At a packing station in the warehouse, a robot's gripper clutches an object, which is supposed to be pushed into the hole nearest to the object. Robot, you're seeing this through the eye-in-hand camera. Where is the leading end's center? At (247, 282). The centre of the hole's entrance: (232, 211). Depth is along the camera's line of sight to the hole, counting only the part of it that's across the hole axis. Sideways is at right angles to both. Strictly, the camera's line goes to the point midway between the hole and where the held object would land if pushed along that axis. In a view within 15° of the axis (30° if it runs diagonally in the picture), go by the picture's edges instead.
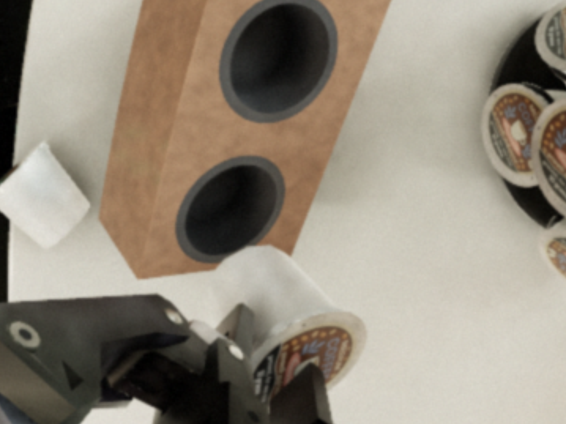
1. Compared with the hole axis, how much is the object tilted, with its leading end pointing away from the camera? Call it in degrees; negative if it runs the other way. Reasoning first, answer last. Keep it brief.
Leading end at (247, 282)
30 mm back along its center line: (282, 335)
If it were straight, that would be at (291, 333)
The difference has a component of 3.3 px nearer to the camera
At about 1.42 px/mm, that's 3.3 / 1.42 = 2.3 mm
Its rear end leans asin(2.3 / 30) = 4° that way, so its leading end points further from the camera
=> 4
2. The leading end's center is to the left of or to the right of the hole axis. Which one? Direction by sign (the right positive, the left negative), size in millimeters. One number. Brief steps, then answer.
Leading end at (247, 282), hole at (232, 211)
Gap along the axis ≈ 34.9 mm
Pushed straight in, it lands at (204, 233)
Its miss has a component of 35.0 px to the left
Scale that way ≈ 2.34 px/mm
Offset = 35.0 / 2.34 = 15.0 mm
=> -15.0
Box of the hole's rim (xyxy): [185, 164, 276, 255]
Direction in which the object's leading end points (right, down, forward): [-0.42, -0.66, 0.62]
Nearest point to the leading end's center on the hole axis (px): (278, 258)
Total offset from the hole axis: 15.1 mm
